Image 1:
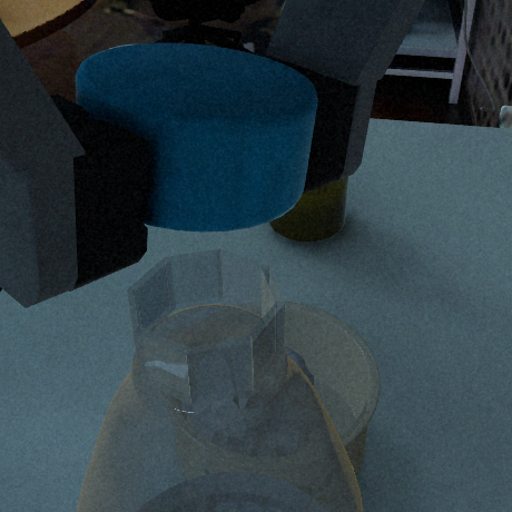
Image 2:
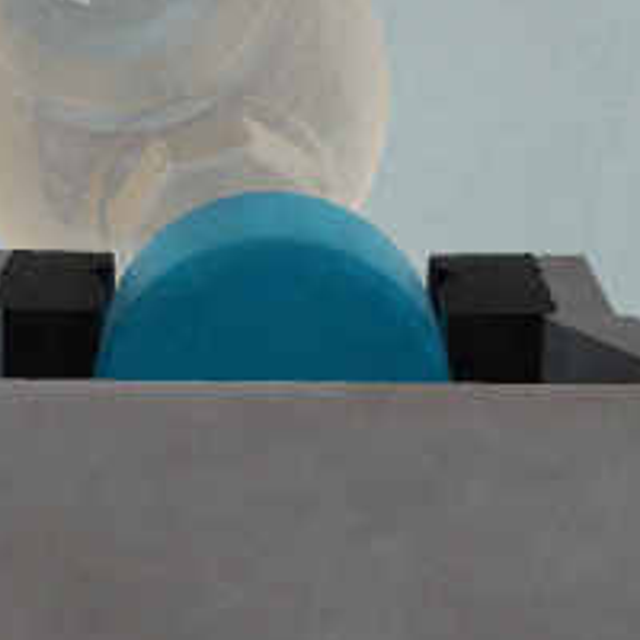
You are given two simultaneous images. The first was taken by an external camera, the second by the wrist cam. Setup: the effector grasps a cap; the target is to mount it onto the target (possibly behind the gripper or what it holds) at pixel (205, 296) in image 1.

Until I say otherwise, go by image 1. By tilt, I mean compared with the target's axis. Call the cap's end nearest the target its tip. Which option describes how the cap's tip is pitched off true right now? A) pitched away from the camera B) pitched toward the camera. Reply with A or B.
B

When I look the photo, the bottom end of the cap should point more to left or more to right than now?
right
